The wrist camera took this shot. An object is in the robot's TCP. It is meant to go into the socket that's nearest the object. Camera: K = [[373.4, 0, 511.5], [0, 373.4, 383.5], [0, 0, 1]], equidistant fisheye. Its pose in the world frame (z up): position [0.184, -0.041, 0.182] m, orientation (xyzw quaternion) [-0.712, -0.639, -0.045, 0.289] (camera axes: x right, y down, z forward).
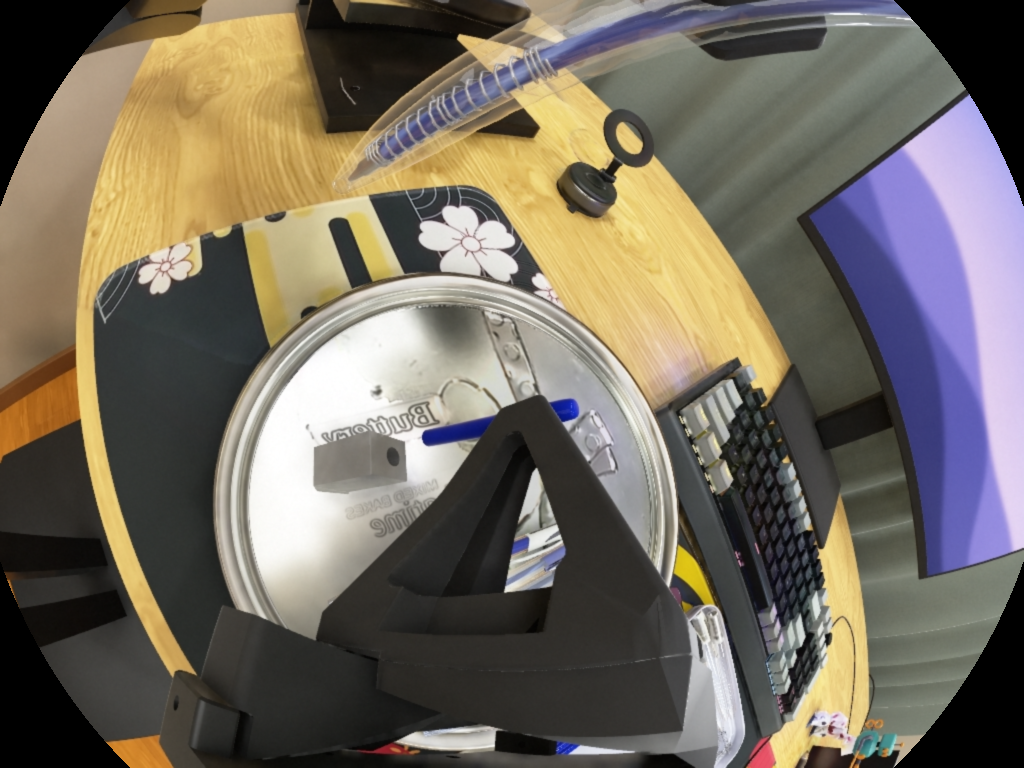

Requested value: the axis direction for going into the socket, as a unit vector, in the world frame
[0.00, -0.65, -0.76]
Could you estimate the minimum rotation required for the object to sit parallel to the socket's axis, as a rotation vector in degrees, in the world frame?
[-8, -4, 3]
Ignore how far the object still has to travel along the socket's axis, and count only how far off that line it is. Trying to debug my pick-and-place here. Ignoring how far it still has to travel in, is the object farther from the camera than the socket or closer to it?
Farther
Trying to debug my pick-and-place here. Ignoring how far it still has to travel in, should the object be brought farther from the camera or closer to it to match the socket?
Closer
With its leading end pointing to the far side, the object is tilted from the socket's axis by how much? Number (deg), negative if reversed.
9
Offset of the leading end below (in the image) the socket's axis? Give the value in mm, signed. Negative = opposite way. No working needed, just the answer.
-3
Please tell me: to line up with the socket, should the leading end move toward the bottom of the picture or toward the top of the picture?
down
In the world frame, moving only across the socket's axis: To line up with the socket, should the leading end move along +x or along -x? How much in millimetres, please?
4 mm +x
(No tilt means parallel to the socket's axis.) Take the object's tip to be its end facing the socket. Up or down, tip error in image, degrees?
Up 3°
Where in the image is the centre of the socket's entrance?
[393, 456]
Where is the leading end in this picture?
[427, 438]
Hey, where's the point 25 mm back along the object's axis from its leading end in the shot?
[484, 427]
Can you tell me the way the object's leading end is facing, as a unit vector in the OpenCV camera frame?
[-0.85, 0.23, 0.48]
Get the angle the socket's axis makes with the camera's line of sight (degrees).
50
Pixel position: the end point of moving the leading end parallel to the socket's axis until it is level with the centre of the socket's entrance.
[396, 446]
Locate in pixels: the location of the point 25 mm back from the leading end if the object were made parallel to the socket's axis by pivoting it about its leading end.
[489, 421]
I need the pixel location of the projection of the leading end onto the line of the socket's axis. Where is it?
[424, 449]
